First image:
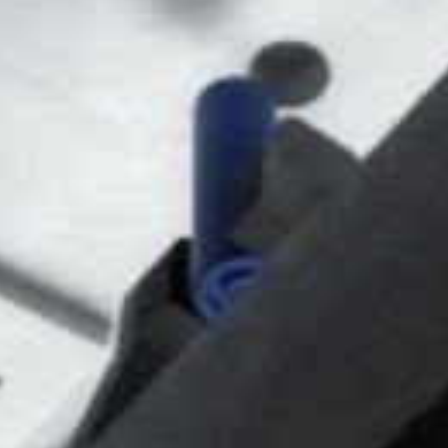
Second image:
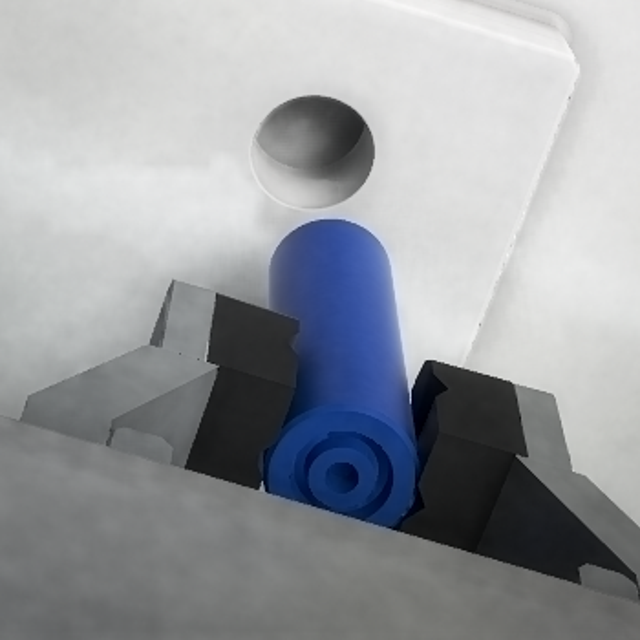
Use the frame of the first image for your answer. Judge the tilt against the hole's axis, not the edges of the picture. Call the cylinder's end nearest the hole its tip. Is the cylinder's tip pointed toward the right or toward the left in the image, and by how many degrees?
Toward the left, 4°
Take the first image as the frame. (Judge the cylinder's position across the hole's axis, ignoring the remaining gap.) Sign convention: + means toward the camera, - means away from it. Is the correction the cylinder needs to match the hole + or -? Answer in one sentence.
The correction is -.
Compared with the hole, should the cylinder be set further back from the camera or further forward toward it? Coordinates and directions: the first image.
Further back
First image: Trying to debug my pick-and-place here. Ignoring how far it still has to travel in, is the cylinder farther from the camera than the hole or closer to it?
Closer
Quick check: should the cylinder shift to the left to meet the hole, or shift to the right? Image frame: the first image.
It should shift to the right.
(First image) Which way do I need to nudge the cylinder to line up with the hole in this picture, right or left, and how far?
Right, 10.5 mm
